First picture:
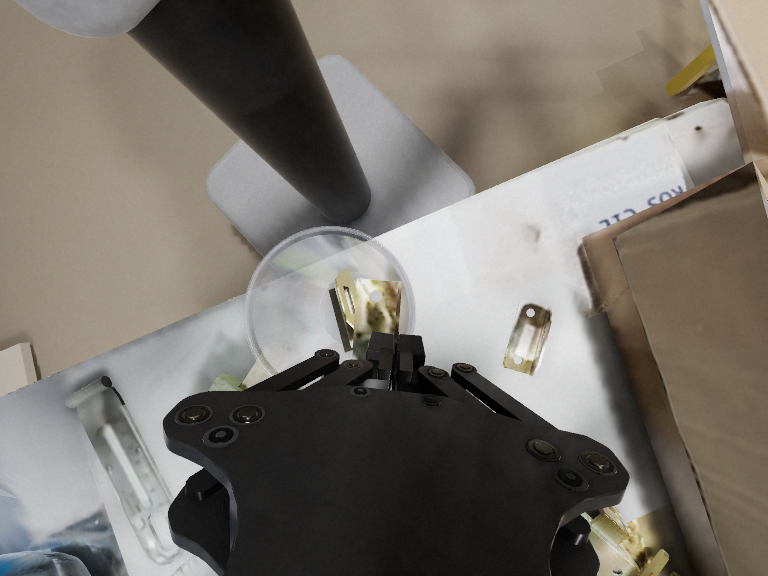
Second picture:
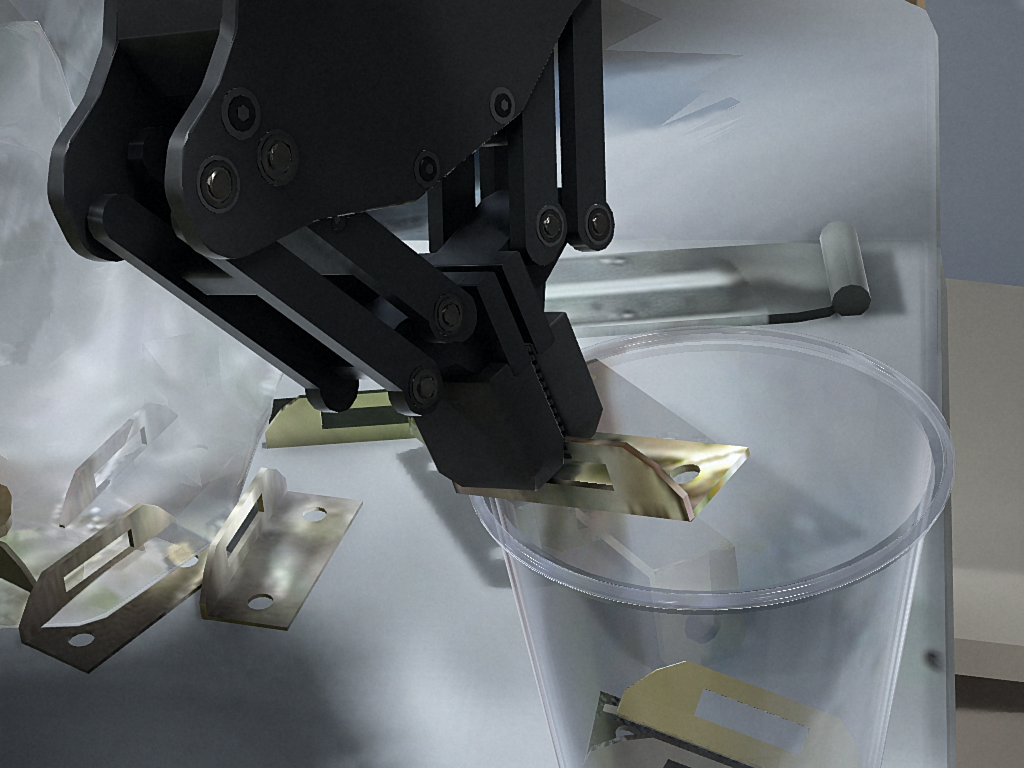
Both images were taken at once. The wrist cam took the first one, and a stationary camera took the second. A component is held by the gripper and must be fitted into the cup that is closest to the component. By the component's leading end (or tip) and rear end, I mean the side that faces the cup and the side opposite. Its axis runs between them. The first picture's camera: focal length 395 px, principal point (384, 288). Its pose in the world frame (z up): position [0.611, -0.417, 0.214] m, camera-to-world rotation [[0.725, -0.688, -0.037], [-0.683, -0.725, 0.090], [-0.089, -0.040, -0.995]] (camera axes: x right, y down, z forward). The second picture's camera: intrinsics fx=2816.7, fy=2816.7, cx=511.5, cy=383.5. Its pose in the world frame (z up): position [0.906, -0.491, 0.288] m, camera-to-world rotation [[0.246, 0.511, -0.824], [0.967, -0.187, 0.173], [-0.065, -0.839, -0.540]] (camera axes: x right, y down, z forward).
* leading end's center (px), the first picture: (375, 331)
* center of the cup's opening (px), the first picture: (327, 313)
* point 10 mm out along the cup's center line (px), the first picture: (321, 313)
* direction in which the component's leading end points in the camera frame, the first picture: [0.03, -0.18, 0.98]
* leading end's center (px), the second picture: (601, 475)
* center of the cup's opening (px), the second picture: (709, 451)
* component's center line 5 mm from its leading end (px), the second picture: (591, 445)
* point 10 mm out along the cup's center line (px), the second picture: (707, 394)
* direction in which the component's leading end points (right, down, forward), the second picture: [0.28, 0.84, 0.47]
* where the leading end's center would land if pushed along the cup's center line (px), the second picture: (603, 515)
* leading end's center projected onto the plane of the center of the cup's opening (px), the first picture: (377, 330)
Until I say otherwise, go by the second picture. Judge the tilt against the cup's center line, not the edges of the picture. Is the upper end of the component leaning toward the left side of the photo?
Yes
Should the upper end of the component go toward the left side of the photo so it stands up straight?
No
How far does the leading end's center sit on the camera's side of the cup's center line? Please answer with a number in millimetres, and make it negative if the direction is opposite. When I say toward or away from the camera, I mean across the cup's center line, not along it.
15
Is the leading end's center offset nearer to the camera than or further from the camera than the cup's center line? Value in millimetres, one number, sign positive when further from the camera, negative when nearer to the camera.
-15
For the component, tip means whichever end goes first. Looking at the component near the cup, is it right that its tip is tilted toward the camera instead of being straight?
Yes
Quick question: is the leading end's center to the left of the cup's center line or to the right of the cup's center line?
left
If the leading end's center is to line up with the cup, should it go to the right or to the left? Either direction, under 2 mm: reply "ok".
right
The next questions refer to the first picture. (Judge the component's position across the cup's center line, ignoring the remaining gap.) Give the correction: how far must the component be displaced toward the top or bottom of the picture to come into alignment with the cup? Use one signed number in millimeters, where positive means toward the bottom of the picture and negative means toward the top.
-7 mm
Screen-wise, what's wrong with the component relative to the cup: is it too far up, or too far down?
It's too far down on the screen.
